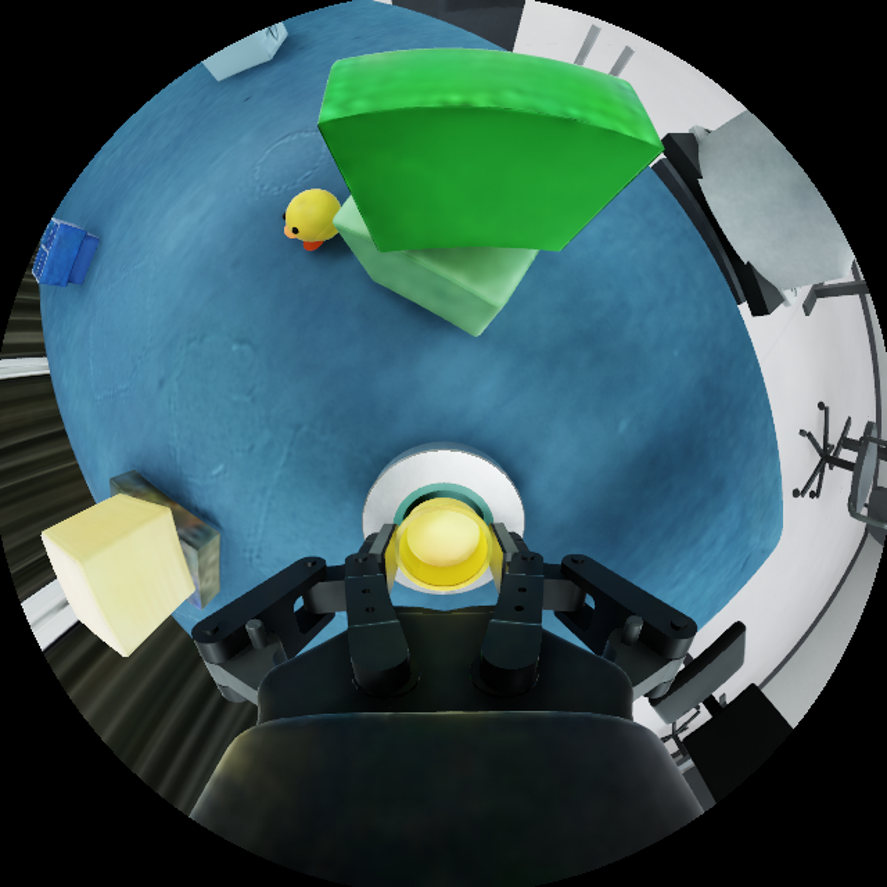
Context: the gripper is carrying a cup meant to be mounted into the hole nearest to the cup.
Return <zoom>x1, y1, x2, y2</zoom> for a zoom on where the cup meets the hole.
<zoom>360, 460, 500, 600</zoom>
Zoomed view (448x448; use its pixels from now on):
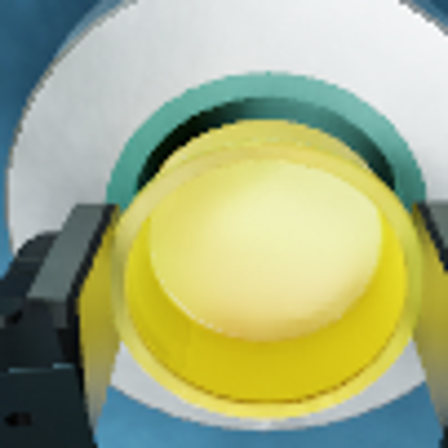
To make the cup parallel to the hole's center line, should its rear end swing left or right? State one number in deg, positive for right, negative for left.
0
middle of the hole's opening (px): x=266, y=225
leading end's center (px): x=265, y=237
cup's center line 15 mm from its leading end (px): x=266, y=280
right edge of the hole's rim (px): x=404, y=220
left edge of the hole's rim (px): x=129, y=227
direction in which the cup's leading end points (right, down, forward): [-0.01, -0.15, 0.99]
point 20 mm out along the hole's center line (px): x=268, y=285
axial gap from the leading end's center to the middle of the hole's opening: 4.1 mm
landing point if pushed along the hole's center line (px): x=265, y=226
